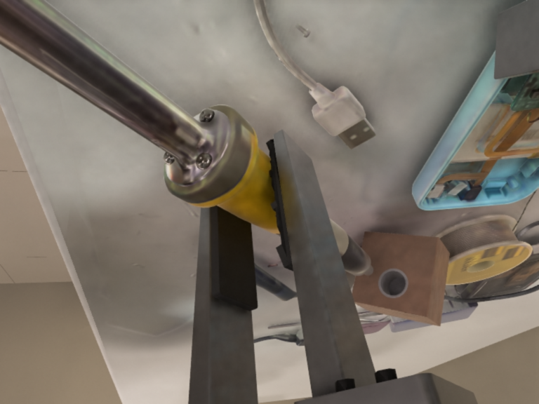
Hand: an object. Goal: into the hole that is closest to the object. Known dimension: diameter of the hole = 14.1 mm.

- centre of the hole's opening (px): (392, 283)
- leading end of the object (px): (368, 270)
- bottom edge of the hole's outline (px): (394, 295)
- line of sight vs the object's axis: 26°
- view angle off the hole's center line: 22°
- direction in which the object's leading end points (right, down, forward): [0.57, 0.40, 0.72]
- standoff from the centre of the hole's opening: 18 mm
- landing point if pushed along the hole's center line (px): (379, 278)
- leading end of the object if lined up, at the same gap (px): (382, 274)
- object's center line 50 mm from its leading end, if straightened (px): (327, 239)
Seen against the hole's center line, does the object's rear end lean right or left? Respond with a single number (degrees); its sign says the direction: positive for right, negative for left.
-1
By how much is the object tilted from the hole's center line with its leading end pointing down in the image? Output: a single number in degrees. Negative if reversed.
0
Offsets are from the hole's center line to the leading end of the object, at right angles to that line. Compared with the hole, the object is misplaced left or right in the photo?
Left
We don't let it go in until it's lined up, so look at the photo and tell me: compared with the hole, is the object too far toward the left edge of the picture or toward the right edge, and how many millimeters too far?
Toward the left edge, 7 mm
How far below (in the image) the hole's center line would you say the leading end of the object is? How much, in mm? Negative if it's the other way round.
-4
